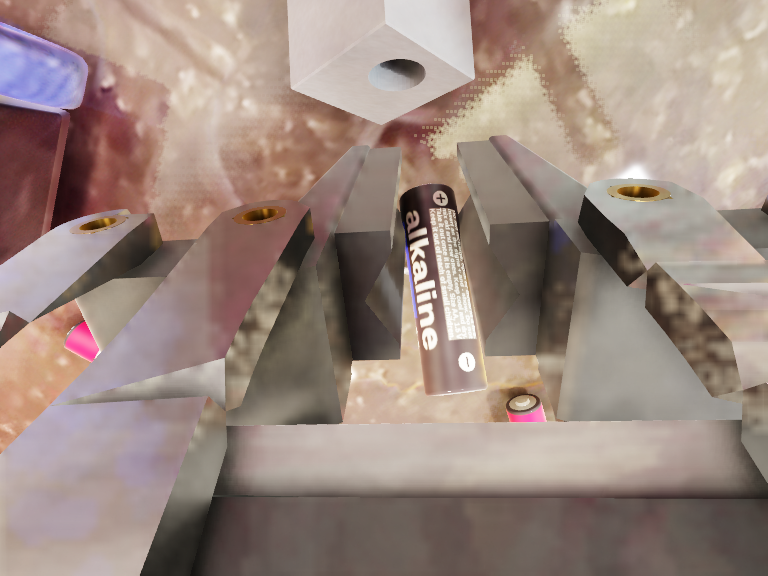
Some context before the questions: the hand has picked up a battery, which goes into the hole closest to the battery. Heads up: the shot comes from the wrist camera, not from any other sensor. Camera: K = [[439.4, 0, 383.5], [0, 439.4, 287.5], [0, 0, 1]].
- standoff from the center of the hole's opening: 30.7 mm
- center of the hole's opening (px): [397, 76]
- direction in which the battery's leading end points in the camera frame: [-0.12, -0.96, 0.26]
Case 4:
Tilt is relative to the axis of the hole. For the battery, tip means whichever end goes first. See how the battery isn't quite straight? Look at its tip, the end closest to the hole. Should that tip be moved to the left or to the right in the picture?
Right
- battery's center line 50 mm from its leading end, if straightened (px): [438, 391]
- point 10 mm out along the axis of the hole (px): [399, 113]
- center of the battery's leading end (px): [425, 191]
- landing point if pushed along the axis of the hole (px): [418, 75]
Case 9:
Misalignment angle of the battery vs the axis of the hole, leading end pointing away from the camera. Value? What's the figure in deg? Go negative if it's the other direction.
10
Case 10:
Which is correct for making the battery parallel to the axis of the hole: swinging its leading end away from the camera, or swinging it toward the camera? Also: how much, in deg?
toward, 10°
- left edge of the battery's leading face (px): [399, 195]
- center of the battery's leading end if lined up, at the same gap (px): [403, 192]
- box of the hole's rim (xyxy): [368, 59, 425, 91]
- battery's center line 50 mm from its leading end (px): [456, 392]
